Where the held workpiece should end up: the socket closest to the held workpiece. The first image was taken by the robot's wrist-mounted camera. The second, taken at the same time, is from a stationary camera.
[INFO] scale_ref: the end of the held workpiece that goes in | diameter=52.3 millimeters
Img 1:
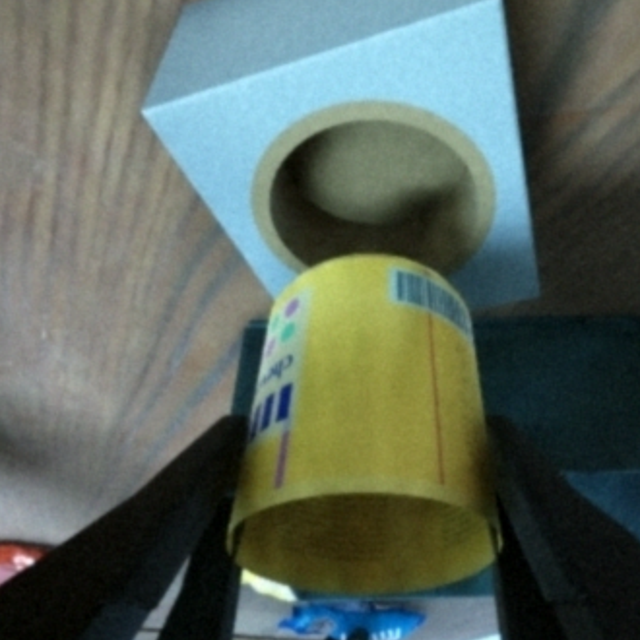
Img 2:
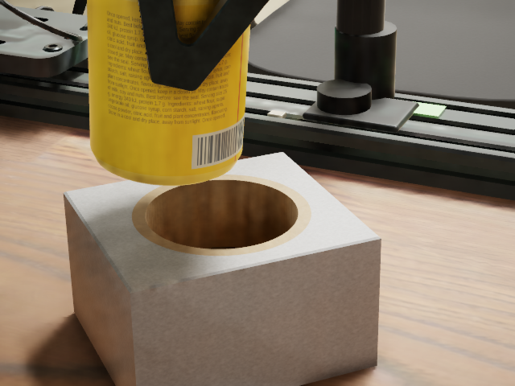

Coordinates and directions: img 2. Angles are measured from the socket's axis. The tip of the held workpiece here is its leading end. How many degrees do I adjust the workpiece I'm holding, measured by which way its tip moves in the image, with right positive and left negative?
4°
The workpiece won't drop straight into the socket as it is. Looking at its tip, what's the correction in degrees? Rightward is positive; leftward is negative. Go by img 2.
+4°
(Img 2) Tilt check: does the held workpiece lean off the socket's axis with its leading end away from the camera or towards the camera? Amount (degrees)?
Towards, 1°
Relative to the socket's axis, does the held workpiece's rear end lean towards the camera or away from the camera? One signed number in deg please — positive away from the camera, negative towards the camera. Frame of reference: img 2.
1
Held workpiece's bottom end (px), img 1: (371, 320)
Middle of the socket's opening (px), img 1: (374, 215)
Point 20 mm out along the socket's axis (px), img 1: (374, 270)
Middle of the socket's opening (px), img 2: (221, 212)
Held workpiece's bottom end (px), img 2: (166, 159)
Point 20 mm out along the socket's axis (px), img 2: (219, 158)
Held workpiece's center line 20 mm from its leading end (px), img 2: (167, 102)
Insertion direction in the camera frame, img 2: [0.01, 0.90, 0.43]
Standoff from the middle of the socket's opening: 20.3 mm
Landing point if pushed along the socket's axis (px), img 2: (169, 213)
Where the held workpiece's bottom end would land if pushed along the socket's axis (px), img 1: (371, 265)
